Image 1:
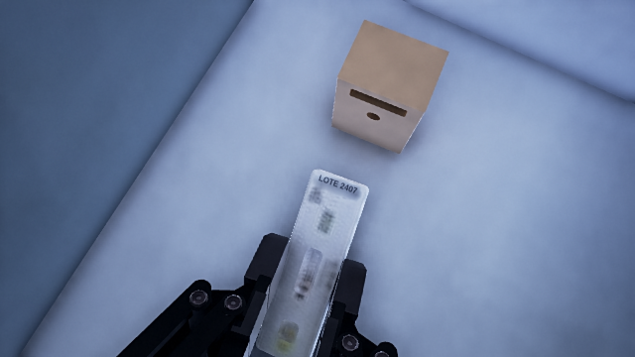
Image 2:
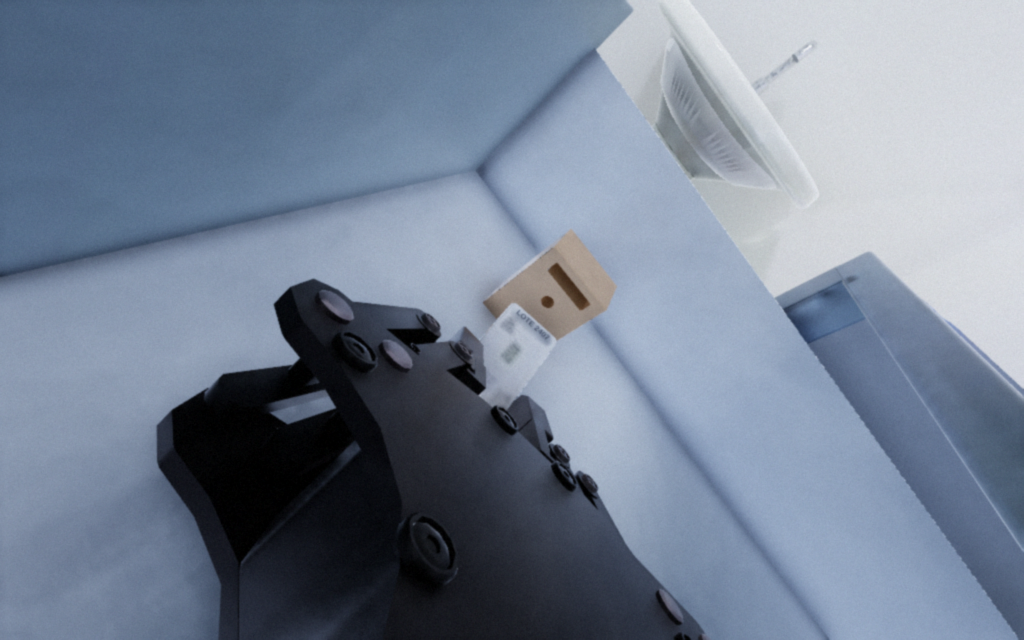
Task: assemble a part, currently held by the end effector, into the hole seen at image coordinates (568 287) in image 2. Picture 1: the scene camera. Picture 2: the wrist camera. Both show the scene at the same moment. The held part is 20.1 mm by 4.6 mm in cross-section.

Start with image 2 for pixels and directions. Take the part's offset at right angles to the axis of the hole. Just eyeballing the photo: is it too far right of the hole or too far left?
It's too far left.
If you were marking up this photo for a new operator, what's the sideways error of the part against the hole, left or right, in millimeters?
Left, 4.6 mm
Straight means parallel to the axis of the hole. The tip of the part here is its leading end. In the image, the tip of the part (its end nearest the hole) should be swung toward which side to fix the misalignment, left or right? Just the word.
left
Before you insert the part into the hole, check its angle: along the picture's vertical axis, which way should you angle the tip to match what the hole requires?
Down
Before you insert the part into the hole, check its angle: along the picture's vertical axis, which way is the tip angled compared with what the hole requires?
Up
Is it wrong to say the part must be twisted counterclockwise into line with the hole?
Yes
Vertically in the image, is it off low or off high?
Low
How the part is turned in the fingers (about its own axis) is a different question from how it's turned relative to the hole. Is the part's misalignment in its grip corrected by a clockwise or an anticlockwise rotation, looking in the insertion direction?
Clockwise
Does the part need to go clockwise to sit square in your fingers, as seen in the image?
Yes
